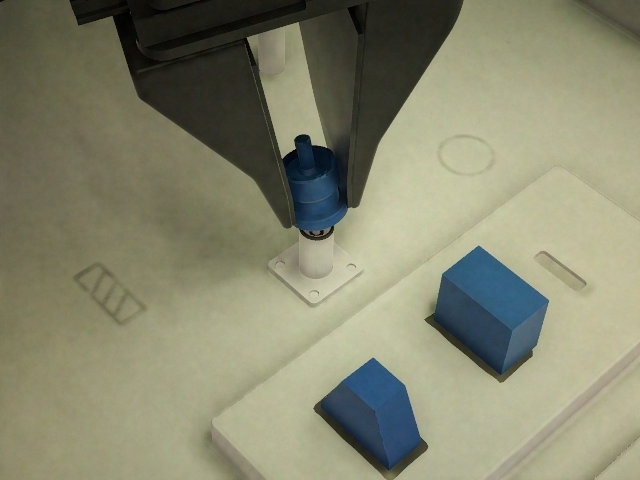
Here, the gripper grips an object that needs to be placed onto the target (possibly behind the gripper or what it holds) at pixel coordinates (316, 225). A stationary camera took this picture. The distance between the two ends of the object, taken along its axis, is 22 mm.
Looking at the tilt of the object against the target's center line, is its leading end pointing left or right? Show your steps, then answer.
Leading end at [318, 211]
20 mm back along its center line: [303, 146]
If it were straight, that would be at [319, 151]
The difference has a component of 16.1 px left
At about 4.45 px/mm, that's 16.1 / 4.45 = 3.6 mm
Its top leans asin(3.6 / 20) = 10° that way, so its leading end points right
Answer: right

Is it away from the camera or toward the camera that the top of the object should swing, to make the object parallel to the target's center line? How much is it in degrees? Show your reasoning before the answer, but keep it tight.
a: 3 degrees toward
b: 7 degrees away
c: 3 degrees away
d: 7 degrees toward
If it were straight, the object would be seen about 42° from end-on
It's seen about 49° from end-on
Its top leans 49 - 42 = 7° away from the camera, so its leading end points toward the camera
Answer: d

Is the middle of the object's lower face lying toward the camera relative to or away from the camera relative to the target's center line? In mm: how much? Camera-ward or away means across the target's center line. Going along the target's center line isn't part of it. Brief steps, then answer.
Leading end at [318, 211], target at [316, 225]
Gap along the axis ≈ 3.1 mm
Pushed straight on, it lands at [317, 219]
Its miss has a component of 5.8 px away from the camera
Scale that way ≈ 3.16 px/mm
Offset = 5.8 / 3.16 = 1.8 mm
Answer: away, 1.8 mm

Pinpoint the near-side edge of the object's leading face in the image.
[317, 232]

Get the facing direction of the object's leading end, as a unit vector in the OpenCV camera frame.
[0.16, 0.72, 0.68]

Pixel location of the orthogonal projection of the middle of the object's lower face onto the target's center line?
[316, 217]
